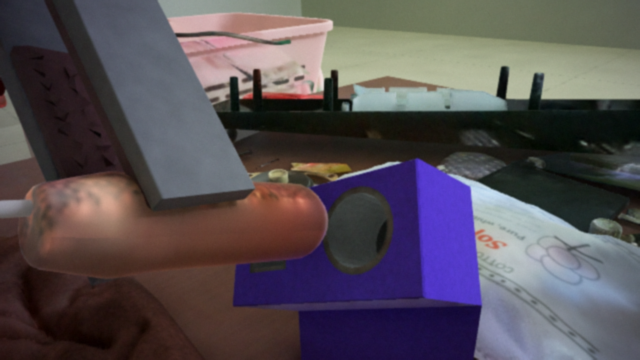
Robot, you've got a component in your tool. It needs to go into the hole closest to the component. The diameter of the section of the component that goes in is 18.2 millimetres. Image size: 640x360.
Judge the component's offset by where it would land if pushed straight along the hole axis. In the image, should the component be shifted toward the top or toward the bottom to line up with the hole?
Toward the top
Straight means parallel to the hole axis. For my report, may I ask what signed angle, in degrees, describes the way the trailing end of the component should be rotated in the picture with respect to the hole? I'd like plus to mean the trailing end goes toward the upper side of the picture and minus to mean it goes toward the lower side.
+11°
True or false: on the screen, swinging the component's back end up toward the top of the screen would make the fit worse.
False
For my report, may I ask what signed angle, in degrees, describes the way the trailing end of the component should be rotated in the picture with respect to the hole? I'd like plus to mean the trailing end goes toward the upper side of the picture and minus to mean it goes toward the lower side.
+11°
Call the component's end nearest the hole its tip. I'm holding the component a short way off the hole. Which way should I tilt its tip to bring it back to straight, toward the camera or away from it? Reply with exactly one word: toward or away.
toward
